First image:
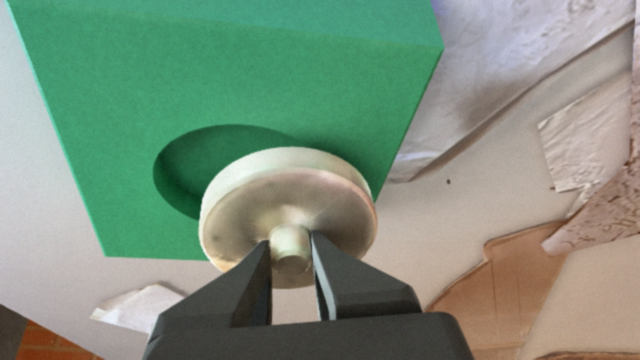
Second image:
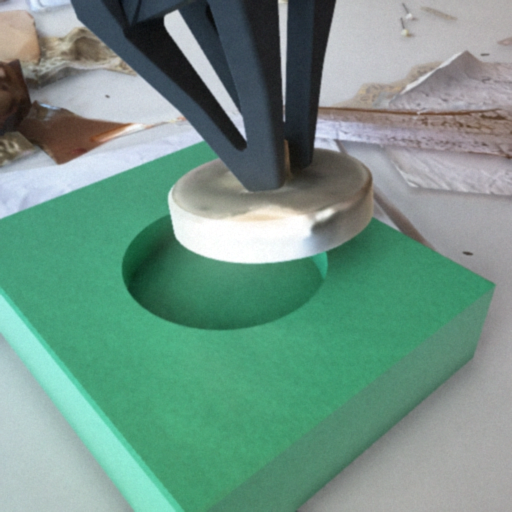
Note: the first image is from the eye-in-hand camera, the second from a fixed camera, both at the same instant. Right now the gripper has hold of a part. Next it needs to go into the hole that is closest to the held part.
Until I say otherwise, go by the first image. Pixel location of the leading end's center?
[288, 212]

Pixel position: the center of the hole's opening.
[242, 184]

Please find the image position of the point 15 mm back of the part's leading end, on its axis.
[290, 239]

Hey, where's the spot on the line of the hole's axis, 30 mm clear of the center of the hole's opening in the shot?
[237, 249]

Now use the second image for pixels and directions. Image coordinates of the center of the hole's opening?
[225, 257]

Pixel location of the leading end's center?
[272, 216]

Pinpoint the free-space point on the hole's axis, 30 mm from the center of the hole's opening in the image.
[221, 182]

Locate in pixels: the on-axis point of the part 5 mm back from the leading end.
[271, 203]

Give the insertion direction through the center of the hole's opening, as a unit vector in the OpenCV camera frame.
[0.01, 0.79, 0.61]

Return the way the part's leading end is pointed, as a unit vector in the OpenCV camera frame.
[0.11, 0.88, 0.47]

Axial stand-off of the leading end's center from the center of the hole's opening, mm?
10.1 mm

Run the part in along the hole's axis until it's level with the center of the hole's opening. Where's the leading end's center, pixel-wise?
[272, 240]

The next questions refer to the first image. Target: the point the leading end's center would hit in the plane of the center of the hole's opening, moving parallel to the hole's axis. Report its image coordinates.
[288, 192]

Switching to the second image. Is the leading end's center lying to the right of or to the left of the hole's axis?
right

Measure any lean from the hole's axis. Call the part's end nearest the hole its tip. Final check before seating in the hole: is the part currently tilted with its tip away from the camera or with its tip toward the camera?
It is tilted with its tip 10° toward the camera.

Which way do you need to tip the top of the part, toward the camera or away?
toward

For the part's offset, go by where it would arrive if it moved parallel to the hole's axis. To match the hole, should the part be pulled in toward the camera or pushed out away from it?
Pulled in

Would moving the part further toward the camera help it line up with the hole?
Yes

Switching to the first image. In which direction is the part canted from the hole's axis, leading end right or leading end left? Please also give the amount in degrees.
left, 2°

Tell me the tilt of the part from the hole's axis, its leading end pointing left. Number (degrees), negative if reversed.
2
